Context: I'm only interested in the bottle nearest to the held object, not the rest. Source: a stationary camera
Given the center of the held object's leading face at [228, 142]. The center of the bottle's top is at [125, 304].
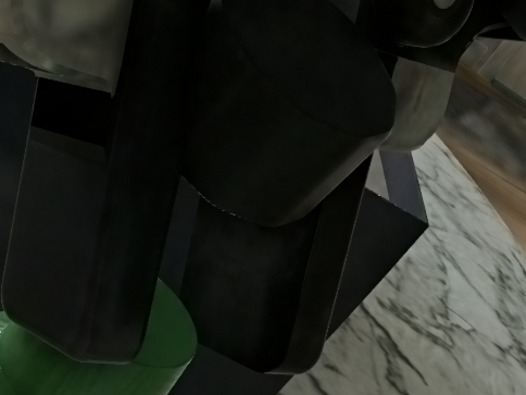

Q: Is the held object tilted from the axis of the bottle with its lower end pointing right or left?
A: Left
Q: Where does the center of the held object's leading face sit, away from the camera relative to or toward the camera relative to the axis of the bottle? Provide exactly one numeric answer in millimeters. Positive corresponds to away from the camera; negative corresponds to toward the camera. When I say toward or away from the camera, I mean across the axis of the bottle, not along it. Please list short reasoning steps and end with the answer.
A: Lower end at [228, 142], bottle at [125, 304]
Gap along the axis ≈ 22.2 mm
Pushed straight on, it lands at [128, 288]
Its miss has a component of 14.5 px away from the camera
Scale that way ≈ 4.36 px/mm
Offset = 14.5 / 4.36 = 3.3 mm
Answer: 3.3
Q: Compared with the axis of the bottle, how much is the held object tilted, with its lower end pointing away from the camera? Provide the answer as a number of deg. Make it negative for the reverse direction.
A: 11
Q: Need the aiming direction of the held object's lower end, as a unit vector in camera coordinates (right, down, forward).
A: [-0.54, 0.47, 0.70]
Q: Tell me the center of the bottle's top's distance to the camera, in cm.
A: 13.0 cm
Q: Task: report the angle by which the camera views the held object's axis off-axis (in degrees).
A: 57°
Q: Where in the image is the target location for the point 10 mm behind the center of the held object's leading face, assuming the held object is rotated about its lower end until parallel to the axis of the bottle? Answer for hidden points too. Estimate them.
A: [281, 66]
